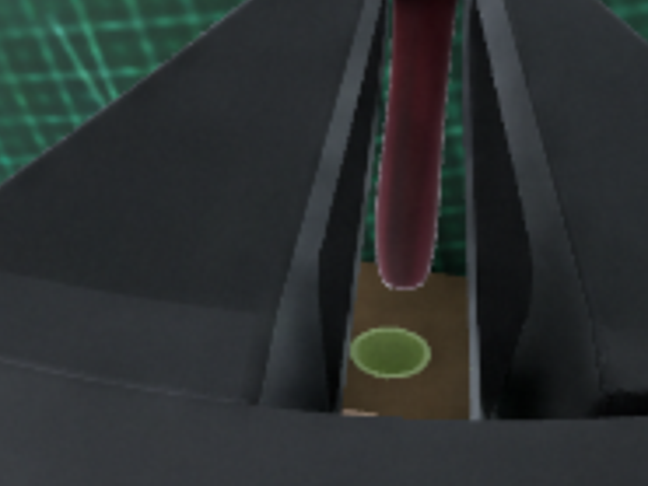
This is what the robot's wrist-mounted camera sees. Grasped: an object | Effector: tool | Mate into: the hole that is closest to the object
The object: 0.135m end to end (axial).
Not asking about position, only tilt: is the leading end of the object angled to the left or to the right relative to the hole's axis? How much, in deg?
1° left
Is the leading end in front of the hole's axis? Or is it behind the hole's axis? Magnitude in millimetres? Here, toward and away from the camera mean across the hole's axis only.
6.9 mm in front
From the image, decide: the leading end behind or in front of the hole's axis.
in front
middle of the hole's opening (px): (390, 352)
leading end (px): (402, 282)
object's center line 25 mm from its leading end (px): (411, 172)
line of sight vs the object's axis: 40°
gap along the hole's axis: 29.3 mm
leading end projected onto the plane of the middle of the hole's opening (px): (397, 382)
